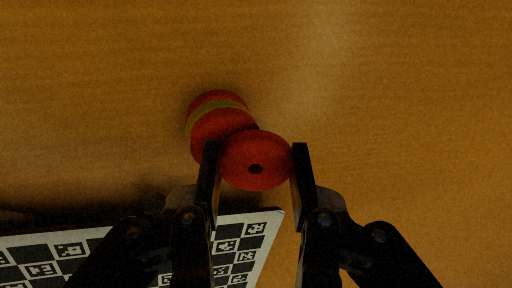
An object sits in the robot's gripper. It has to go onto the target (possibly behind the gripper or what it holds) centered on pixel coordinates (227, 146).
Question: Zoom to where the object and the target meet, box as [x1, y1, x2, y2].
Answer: [130, 40, 350, 260]
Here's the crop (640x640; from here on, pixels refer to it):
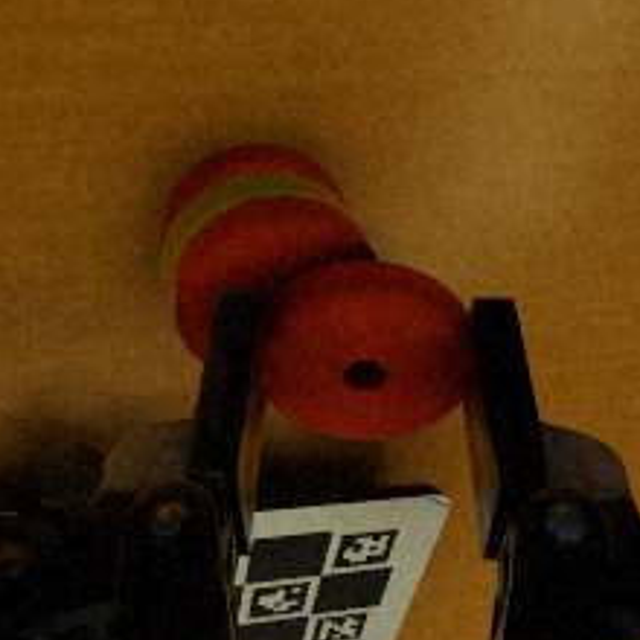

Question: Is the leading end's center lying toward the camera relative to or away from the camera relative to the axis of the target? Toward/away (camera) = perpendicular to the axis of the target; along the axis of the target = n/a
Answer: away

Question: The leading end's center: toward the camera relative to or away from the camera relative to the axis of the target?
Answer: away

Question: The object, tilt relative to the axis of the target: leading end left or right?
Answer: right

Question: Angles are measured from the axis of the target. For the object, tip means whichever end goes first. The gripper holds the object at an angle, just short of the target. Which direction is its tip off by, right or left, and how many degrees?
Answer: Right, 15.5 degrees

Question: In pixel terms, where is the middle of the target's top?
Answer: [283, 309]

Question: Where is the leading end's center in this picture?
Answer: [365, 337]

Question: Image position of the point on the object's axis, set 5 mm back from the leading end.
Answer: [365, 357]

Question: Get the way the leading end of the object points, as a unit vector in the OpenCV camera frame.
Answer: [0.00, -0.69, 0.72]

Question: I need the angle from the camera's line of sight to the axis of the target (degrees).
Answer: 39.4

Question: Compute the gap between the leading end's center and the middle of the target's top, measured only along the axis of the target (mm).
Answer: 7.5

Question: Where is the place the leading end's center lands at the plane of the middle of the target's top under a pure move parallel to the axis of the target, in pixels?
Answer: [355, 311]

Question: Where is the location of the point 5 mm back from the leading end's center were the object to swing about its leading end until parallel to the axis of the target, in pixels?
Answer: [372, 355]
